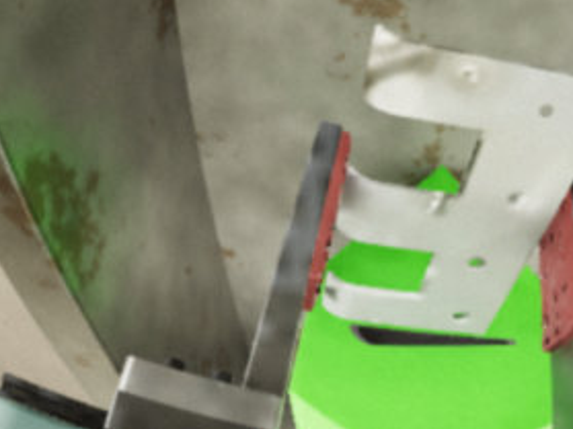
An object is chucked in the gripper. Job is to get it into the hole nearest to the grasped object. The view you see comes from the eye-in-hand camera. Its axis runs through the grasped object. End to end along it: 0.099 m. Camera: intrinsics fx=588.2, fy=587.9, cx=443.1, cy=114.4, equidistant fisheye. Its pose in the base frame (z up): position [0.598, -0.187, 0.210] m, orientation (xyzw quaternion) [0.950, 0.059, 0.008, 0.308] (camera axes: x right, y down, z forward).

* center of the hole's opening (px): (432, 342)
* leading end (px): (403, 323)
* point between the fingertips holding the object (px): (451, 177)
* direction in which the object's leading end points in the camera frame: [-0.25, 0.76, 0.60]
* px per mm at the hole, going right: 2.8
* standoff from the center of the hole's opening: 2.50 cm
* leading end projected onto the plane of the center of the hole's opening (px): (398, 363)
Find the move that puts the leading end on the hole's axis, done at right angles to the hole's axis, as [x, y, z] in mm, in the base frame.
[11.3, 0.0, -9.7]
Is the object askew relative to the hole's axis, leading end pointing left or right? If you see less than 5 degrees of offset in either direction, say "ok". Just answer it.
left
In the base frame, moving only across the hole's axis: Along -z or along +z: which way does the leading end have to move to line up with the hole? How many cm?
0.97 cm -z
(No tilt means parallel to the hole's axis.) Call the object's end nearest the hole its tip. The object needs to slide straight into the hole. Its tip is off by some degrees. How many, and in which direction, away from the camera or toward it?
2 degrees, away from the camera.
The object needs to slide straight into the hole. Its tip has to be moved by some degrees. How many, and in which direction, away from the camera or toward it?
2 degrees, toward the camera.
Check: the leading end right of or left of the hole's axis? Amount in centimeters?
1.04 cm left
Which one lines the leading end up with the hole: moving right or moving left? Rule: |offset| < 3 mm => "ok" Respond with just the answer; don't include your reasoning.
right
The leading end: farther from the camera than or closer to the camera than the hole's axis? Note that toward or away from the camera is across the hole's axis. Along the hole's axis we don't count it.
closer
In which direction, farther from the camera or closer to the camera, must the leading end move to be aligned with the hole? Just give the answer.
farther
